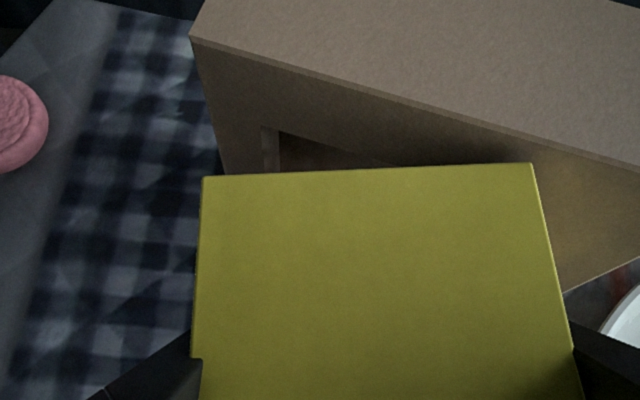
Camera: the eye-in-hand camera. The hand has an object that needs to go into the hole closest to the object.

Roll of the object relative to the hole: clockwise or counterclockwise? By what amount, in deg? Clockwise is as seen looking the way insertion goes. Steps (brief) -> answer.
Across its leading end, its midline runs from (231, 235) to (489, 224)
Matched to the hole, that would run from (229, 231) to (486, 228)
So it's rolled about 5° counterclockwise
So: 5 deg counterclockwise
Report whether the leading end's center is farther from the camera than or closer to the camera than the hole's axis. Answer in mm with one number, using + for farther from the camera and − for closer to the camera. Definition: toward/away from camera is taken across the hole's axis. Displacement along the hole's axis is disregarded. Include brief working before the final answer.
Leading end at (360, 229), hole at (372, 215)
Gap along the axis ≈ 11.4 mm
Pushed straight in, it lands at (373, 186)
Its miss has a component of 28.3 px closer to the camera
Scale that way ≈ 1.62 px/mm
Offset = 28.3 / 1.62 = 17.5 mm
So: -17.5
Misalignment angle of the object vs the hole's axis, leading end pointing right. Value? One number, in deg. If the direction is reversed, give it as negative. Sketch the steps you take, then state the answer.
Leading end at (360, 229)
30 mm back along its center line: (369, 367)
If it were straight, that would be at (320, 361)
The difference has a component of 48.9 px right
At about 4.95 px/mm, that's 48.9 / 4.95 = 9.9 mm
Its back end leans asin(9.9 / 30) = 19° that way, so its leading end points left
So: -19
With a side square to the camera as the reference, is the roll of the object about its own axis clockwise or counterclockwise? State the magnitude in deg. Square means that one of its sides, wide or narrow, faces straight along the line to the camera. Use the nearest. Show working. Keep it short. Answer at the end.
Across its leading end, its midline runs from (231, 235) to (489, 224)
Square to the camera, that would run from (233, 238) to (491, 221)
So it's rolled about 3° clockwise
So: 3 deg clockwise
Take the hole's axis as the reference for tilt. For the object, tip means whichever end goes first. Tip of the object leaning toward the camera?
No
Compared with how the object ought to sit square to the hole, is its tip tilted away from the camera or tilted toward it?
Away from the camera
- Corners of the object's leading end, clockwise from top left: (200, 174), (532, 159), (462, 264), (250, 273)
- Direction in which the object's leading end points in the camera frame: [-0.03, -0.91, 0.42]
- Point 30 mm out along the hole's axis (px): (339, 325)
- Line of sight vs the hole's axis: 68 deg
